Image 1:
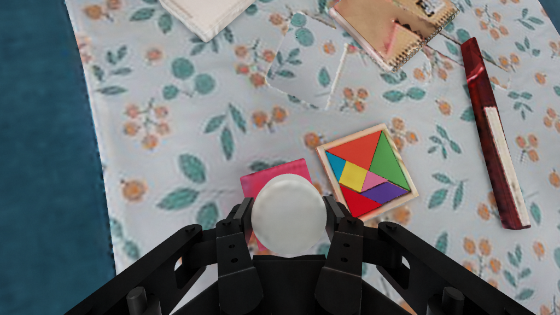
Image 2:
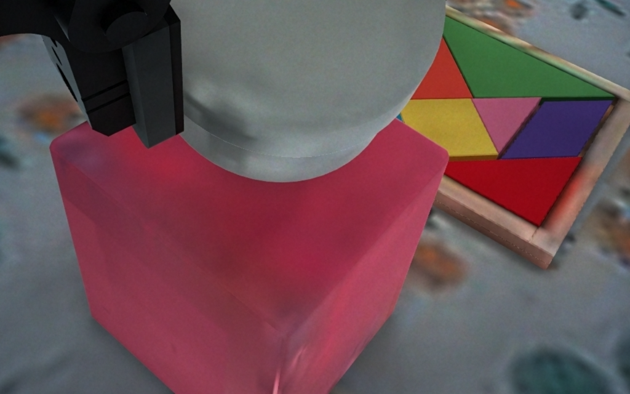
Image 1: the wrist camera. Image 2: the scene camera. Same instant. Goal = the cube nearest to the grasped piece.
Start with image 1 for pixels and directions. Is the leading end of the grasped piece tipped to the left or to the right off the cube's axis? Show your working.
Leading end at [288, 202]
30 mm back along its center line: [288, 219]
If it were straight, that would be at [295, 204]
The difference has a component of 7.3 px to the left
At about 1.4 px/mm, that's 7.3 / 1.4 = 5.2 mm
Its rear end leans asin(5.2 / 30) = 10° that way, so its leading end points to the right
Answer: Right
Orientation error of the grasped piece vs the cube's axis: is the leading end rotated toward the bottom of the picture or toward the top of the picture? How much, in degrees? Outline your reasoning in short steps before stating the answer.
Leading end at [288, 202]
30 mm back along its center line: [288, 219]
If it were straight, that would be at [295, 204]
The difference has a component of 15.2 px toward the bottom of the picture
At about 1.47 px/mm, that's 15.2 / 1.47 = 10.3 mm
Its rear end leans asin(10.3 / 30) = 20° that way, so its leading end points toward the top of the picture
Answer: Up, 20 degrees
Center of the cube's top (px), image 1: [283, 201]
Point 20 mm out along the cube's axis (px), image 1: [286, 202]
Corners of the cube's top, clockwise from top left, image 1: [238, 176], [304, 157], [327, 227], [259, 252]
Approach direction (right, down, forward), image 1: [-0.14, 0.19, 0.97]
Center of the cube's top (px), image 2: [263, 148]
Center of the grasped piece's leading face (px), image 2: [273, 66]
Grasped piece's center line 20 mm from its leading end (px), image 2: [284, 9]
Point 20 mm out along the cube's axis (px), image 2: [270, 80]
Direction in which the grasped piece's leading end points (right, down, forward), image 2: [-0.16, 0.32, 0.93]
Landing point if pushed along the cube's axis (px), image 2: [265, 148]
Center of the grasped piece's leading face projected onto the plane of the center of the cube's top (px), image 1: [283, 202]
